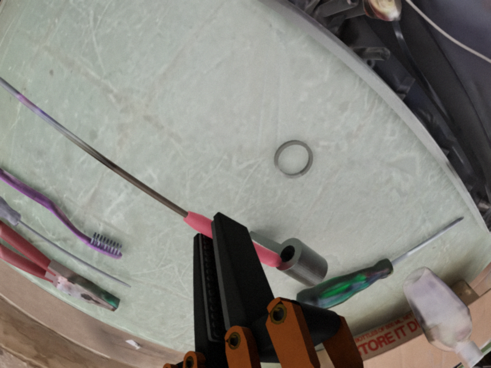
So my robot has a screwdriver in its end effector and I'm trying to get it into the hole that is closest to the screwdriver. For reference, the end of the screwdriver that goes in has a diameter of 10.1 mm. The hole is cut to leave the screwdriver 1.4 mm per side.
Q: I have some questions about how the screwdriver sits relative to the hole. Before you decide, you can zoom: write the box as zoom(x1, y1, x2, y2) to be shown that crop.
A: zoom(230, 210, 330, 310)
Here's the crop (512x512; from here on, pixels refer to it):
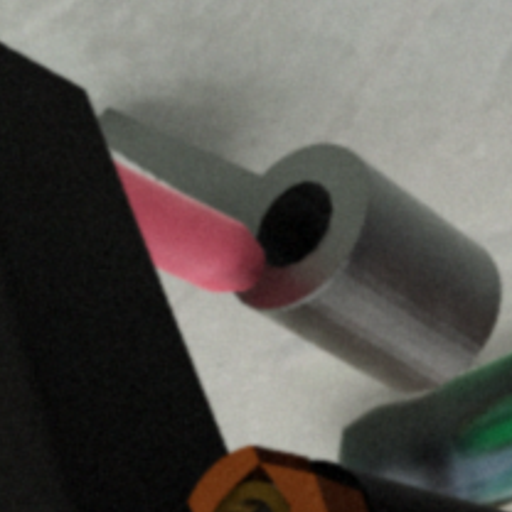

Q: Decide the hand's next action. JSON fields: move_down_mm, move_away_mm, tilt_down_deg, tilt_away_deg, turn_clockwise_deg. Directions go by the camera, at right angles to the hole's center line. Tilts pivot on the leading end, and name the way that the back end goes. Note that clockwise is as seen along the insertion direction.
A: {"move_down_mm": -8.2, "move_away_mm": -2.3, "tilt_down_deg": -4, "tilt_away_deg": 5, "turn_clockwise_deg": 0}

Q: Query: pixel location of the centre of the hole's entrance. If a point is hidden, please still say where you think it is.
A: (293, 224)

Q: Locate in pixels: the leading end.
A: (244, 266)

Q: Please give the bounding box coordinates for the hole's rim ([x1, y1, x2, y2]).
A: [256, 182, 332, 267]

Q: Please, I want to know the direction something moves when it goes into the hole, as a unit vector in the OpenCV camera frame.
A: [0.72, 0.57, 0.39]

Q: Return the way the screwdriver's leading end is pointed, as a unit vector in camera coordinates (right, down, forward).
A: [0.71, 0.51, 0.48]

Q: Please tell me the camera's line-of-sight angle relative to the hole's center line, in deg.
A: 50°

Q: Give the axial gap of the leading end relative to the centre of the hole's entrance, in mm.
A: 1.0 mm

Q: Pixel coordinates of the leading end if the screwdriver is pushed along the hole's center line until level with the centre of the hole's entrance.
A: (249, 269)

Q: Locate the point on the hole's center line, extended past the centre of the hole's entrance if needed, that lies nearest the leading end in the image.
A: (288, 221)
